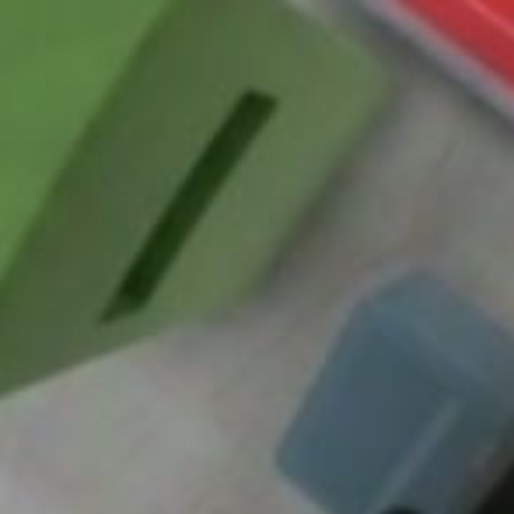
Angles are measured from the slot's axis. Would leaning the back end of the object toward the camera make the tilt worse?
Yes
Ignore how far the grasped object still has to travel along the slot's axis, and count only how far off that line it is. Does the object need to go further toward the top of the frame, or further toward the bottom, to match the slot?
Further toward the top
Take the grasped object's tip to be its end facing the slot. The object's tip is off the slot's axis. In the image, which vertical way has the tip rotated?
Up
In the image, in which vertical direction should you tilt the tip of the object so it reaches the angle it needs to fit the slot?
Down
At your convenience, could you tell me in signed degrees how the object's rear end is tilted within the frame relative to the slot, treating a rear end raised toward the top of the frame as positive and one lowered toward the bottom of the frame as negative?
-2°
